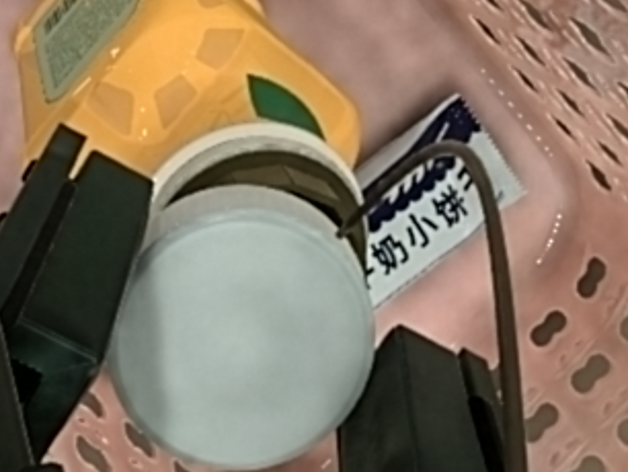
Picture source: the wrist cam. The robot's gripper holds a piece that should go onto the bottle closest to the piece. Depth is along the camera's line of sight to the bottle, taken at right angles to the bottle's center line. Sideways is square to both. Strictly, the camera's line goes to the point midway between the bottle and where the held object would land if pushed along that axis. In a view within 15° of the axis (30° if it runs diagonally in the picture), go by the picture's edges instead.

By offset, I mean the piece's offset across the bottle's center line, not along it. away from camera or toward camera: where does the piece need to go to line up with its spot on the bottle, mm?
away from camera, 3.9 mm
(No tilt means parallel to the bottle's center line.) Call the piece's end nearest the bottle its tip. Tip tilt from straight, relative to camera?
14° away from the camera.
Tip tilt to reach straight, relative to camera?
14° toward the camera.
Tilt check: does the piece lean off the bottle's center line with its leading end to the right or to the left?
Right
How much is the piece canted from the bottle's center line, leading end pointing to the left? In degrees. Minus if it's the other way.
-5
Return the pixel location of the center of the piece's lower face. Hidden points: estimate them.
(238,312)
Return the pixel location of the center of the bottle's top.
(271,279)
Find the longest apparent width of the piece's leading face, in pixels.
262 px
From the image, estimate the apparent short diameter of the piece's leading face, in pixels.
248 px
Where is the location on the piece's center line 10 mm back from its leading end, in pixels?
(241,336)
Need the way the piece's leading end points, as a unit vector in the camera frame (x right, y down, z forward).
[-0.13, -0.09, 0.99]
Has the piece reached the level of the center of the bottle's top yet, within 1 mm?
No
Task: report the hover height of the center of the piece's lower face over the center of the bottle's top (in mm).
9.7 mm
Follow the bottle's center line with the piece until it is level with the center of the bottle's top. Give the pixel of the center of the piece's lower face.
(224,281)
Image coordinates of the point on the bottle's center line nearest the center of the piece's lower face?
(288,310)
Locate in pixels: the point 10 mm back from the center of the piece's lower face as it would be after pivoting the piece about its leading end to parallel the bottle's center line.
(254,347)
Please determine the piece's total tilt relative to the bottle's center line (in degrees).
15°
